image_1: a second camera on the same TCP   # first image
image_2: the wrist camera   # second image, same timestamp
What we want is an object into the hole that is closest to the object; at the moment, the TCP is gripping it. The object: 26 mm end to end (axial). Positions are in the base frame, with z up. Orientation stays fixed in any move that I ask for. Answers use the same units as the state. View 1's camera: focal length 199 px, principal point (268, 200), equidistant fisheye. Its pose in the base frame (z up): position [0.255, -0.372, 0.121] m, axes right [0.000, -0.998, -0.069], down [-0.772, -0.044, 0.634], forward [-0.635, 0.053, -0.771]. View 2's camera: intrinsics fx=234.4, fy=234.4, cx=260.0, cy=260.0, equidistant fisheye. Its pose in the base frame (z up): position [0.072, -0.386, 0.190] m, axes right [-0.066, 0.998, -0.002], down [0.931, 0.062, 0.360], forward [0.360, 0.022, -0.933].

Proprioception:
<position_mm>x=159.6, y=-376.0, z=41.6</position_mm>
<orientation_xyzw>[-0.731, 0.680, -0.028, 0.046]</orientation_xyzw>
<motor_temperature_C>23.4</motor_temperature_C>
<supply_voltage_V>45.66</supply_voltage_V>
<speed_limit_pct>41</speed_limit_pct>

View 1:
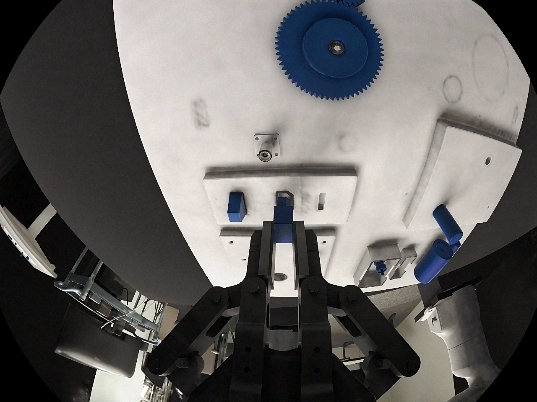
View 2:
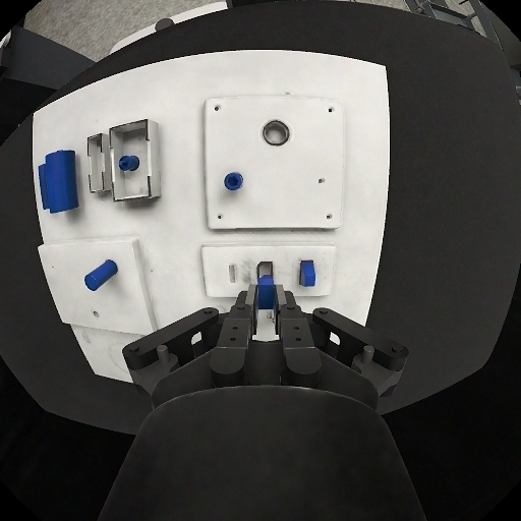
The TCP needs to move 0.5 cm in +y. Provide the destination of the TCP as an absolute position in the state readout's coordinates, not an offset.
x=159.6, y=-371.0, z=41.6
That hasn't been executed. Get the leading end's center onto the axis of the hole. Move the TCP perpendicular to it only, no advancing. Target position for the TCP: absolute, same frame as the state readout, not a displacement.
x=154.2, y=-376.5, z=41.6
